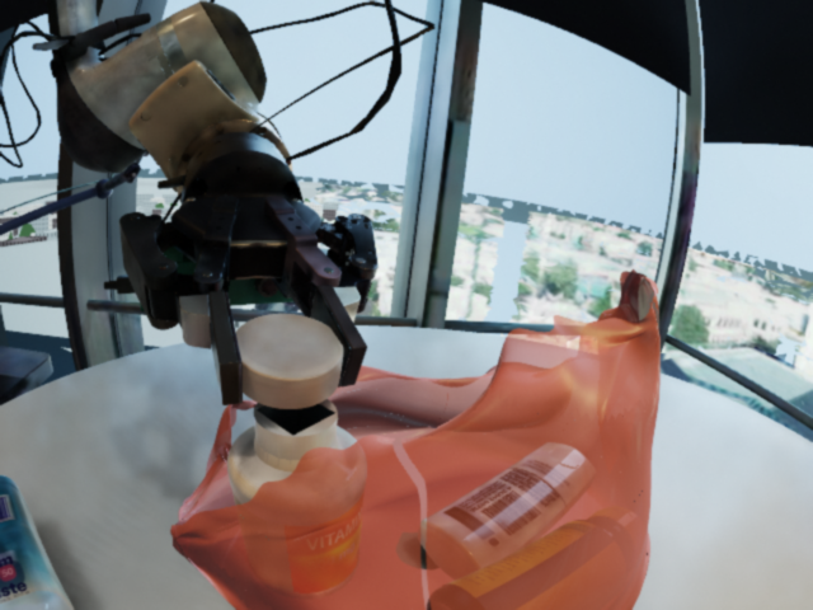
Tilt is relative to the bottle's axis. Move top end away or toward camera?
away
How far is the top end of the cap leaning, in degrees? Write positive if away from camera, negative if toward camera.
-12°
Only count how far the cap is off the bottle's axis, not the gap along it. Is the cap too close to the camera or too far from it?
Too far
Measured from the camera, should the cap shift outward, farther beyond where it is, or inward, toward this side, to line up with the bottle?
Inward
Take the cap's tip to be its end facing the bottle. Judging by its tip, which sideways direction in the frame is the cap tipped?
Left
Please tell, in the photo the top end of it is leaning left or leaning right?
right
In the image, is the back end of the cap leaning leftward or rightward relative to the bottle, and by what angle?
Rightward, 3°
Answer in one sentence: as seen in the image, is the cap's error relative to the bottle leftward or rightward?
Its error is leftward.
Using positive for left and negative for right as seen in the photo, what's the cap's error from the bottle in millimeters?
+3.1 mm
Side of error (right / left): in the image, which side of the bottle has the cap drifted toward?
Left
